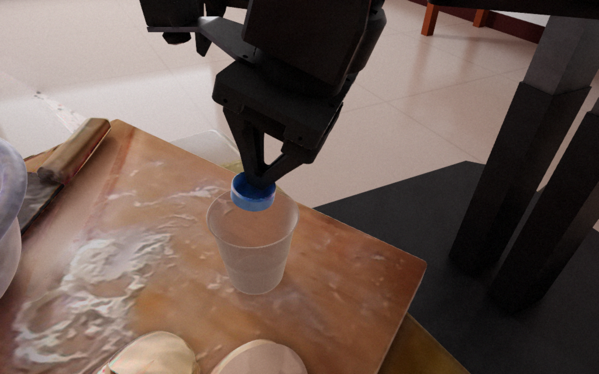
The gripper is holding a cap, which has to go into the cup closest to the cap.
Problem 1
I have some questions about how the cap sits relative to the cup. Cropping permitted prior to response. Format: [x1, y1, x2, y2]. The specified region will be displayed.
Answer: [170, 130, 360, 320]
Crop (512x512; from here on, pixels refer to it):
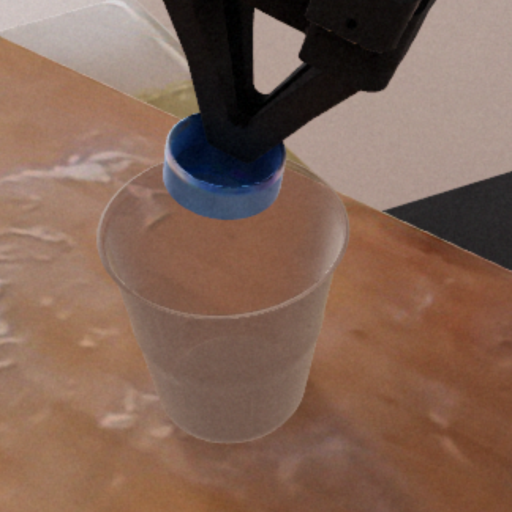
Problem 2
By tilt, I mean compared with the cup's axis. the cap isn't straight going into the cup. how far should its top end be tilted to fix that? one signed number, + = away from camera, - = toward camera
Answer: +4°
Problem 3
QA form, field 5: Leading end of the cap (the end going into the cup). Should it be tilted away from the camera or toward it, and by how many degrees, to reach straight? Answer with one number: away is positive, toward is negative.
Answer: -4°
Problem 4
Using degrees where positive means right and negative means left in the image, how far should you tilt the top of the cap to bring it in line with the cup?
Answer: -8°
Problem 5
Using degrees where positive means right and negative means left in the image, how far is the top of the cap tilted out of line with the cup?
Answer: 8°
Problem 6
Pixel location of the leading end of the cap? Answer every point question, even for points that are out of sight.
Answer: (222, 180)
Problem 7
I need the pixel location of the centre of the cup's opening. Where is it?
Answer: (224, 225)
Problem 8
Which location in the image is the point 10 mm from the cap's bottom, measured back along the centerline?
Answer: (225, 154)
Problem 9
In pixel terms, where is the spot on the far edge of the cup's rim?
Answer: (220, 150)
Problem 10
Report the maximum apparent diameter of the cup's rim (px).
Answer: 246
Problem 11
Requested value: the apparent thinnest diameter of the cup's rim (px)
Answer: 163
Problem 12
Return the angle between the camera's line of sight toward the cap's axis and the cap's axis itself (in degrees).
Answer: 47
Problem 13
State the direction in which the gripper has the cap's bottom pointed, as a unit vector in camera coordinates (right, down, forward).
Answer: [-0.18, 0.74, 0.65]
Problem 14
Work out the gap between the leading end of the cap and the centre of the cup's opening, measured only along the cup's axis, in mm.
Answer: 17.9
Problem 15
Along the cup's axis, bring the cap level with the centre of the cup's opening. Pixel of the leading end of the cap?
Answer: (224, 226)
